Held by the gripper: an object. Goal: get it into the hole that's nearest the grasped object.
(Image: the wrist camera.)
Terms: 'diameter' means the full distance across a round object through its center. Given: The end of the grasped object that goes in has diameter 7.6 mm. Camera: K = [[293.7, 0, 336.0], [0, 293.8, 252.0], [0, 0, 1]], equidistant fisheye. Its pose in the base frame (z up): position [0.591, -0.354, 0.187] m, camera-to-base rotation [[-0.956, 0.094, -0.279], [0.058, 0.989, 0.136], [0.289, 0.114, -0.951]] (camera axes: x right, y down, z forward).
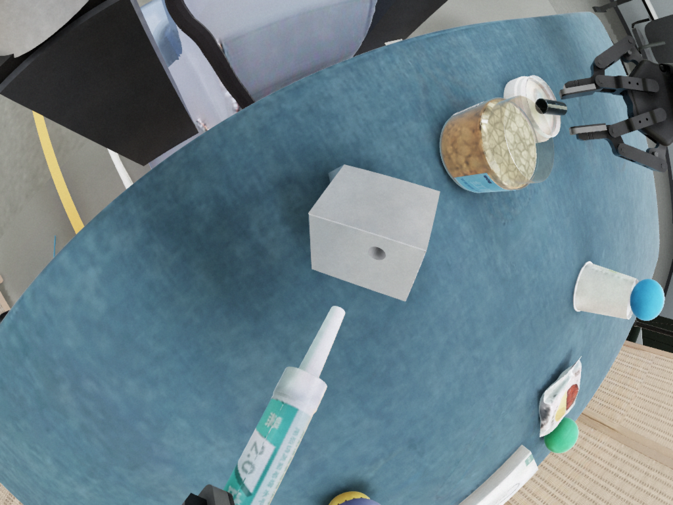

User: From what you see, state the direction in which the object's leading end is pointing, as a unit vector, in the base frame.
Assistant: [-0.59, -0.58, -0.56]
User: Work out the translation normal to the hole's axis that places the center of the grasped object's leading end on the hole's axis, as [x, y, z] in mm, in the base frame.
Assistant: [-4.1, -0.4, 4.8]
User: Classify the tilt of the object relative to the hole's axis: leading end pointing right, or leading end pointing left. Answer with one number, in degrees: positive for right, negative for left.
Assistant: 0
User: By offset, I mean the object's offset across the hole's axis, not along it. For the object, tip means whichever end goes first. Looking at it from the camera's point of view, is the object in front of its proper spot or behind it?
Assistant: behind
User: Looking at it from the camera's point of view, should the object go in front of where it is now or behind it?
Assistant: front
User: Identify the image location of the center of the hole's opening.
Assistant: (376,253)
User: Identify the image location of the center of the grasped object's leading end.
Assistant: (338,310)
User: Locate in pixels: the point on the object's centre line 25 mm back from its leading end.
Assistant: (312,365)
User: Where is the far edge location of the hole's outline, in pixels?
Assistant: (374,258)
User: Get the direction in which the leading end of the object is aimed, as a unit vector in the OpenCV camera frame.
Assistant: [0.37, -0.69, 0.62]
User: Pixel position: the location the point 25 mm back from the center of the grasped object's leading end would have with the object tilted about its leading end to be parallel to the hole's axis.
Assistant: (311,365)
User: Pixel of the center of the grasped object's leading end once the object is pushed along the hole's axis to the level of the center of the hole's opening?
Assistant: (364,254)
